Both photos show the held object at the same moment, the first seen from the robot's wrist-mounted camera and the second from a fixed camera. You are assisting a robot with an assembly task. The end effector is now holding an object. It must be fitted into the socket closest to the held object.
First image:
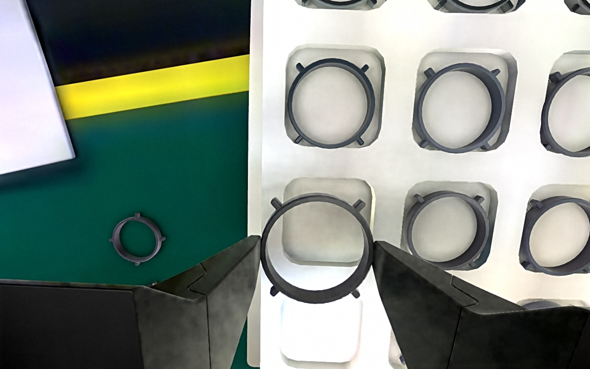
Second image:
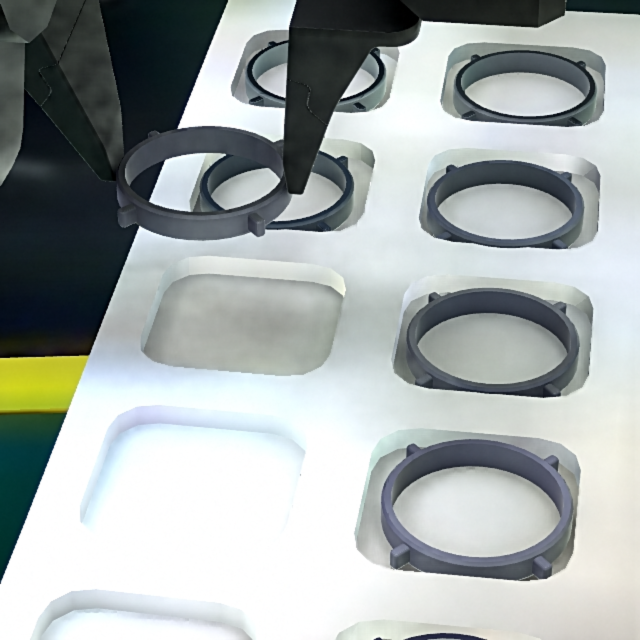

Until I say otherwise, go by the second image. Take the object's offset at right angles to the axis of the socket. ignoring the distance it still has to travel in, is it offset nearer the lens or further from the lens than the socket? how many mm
further from the lens, 2.9 mm

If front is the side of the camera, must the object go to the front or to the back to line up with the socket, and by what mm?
To the front, 2.9 mm.

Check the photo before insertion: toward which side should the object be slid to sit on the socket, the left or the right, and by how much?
The right, 9.1 mm
